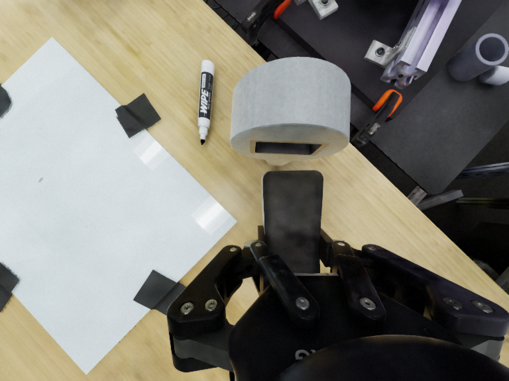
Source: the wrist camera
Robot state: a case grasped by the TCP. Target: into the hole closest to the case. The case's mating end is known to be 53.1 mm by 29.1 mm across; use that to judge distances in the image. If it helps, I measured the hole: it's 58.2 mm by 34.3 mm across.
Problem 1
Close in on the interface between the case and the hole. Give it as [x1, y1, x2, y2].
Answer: [210, 50, 430, 270]
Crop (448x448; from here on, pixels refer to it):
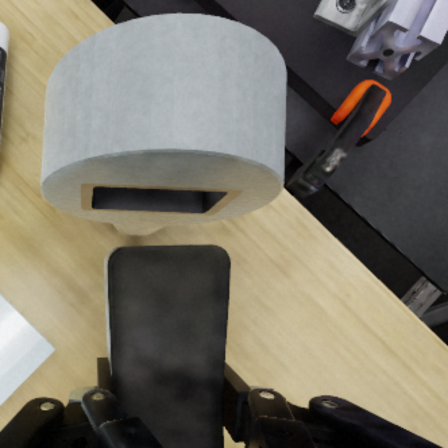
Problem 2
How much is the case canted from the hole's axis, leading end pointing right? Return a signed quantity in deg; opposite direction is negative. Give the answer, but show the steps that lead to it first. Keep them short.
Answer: Leading end at (162, 244)
50 mm back along its center line: (162, 352)
If it were straight, that would be at (158, 355)
The difference has a component of 4.2 px right
At about 2.24 px/mm, that's 4.2 / 2.24 = 1.9 mm
Its tail end leans asin(1.9 / 50) = 2° that way, so its leading end points left
Answer: -2
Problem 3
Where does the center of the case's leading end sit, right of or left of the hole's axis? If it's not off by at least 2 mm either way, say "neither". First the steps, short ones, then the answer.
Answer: Leading end at (162, 244), hole at (153, 201)
Gap along the axis ≈ 20.4 mm
Pushed straight in, it lands at (164, 199)
Its miss has a component of 10.9 px right
Scale that way ≈ 2.22 px/mm
Offset = 10.9 / 2.22 = 4.9 mm
Answer: right
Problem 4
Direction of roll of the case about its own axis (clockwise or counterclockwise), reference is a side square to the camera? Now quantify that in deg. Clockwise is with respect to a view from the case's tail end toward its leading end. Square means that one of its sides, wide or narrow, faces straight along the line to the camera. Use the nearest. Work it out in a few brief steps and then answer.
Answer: Across its leading end, its midline runs from (113, 245) to (212, 243)
Square to the camera, that would run from (114, 245) to (214, 243)
So it's rolled about 11° clockwise
Answer: clockwise, 11°
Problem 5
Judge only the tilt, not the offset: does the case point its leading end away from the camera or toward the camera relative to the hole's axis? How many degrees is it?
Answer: toward, 8°
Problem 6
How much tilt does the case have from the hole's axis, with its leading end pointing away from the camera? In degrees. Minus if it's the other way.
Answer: -8
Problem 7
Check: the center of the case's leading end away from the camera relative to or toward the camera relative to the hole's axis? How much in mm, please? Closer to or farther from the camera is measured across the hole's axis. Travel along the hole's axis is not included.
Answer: toward, 2.2 mm
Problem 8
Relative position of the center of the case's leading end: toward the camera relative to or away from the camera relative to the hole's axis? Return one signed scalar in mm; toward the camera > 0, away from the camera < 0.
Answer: 2.2
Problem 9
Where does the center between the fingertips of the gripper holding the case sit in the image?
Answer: (157, 373)
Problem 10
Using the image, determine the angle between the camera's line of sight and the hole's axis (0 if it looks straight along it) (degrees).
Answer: 73°
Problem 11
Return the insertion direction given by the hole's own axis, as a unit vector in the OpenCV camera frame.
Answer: [0.05, -1.00, 0.04]
